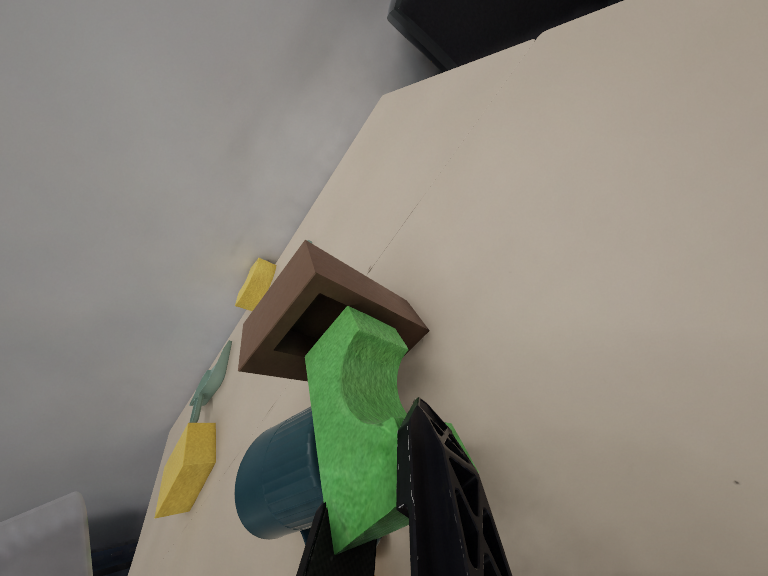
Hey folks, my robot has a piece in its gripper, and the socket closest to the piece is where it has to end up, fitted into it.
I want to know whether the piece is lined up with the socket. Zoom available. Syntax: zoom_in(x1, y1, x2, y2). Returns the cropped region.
zoom_in(200, 240, 470, 510)
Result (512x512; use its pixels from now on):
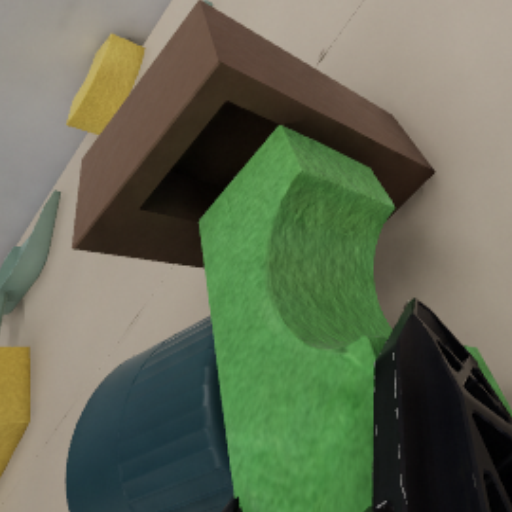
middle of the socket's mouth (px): (241, 176)
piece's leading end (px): (289, 191)
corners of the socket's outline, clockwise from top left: (226, 100), (332, 148), (253, 234), (138, 209)
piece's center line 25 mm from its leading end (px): (307, 242)
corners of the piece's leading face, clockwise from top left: (280, 122), (370, 165), (296, 244), (197, 220)
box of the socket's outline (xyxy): [138, 100, 332, 234]
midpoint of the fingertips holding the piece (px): (355, 365)
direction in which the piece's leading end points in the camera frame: [-0.36, -0.54, 0.76]
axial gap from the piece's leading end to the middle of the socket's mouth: 3.8 mm
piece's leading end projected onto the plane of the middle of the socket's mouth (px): (286, 184)
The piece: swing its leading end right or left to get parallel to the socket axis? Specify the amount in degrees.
1 deg left
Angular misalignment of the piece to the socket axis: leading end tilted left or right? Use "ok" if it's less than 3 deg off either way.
ok
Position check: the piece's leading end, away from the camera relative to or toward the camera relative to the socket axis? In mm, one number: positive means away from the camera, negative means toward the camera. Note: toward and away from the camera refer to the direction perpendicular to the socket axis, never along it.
+12.8
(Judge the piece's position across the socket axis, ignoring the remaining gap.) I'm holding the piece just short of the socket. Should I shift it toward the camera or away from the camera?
I should shift it toward the camera.
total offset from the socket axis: 19.7 mm
